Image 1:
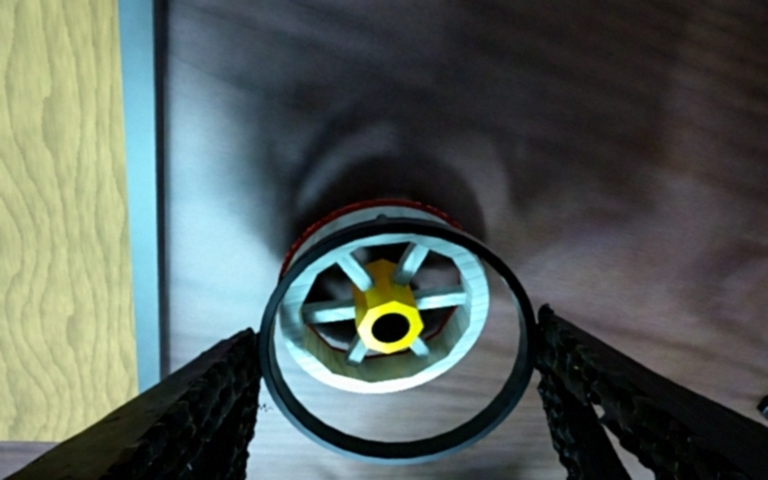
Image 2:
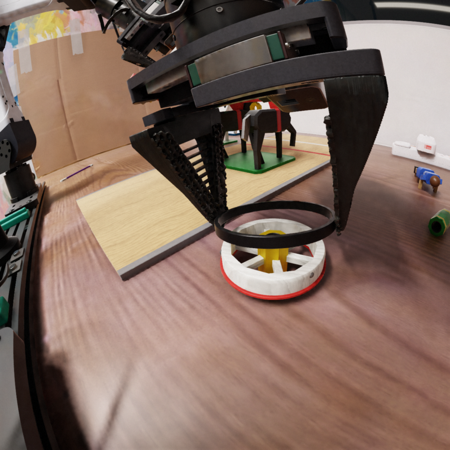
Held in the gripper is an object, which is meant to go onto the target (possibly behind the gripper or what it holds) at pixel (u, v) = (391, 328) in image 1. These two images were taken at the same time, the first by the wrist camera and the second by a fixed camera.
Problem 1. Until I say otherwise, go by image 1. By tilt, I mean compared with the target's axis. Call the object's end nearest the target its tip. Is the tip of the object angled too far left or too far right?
Too far right

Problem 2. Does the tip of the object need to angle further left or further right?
Further left

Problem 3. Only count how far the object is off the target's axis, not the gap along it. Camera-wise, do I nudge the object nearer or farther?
farther

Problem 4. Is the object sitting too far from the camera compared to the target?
No

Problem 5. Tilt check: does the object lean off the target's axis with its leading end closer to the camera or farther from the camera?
Farther

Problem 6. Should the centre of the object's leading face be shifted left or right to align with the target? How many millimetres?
0.7 mm left

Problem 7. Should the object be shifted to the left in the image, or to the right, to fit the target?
It should be shifted to the left.
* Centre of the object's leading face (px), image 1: [397, 344]
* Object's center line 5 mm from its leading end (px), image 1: [398, 355]
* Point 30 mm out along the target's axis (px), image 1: [412, 417]
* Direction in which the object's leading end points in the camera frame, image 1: [-0.02, -0.30, 0.95]
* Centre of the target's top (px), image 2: [273, 238]
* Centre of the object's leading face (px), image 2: [275, 223]
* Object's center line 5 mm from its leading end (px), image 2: [275, 215]
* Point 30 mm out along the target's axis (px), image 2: [273, 192]
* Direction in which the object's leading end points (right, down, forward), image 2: [0.12, 0.95, 0.30]
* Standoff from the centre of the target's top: 9.2 mm
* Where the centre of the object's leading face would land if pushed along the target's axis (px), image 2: [275, 236]
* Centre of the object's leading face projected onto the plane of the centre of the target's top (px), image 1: [391, 322]

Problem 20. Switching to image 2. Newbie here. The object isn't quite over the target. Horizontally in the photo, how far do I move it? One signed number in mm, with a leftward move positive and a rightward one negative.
+1.0 mm

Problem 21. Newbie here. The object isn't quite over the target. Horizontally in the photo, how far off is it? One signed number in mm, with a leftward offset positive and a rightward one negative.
-1.0 mm
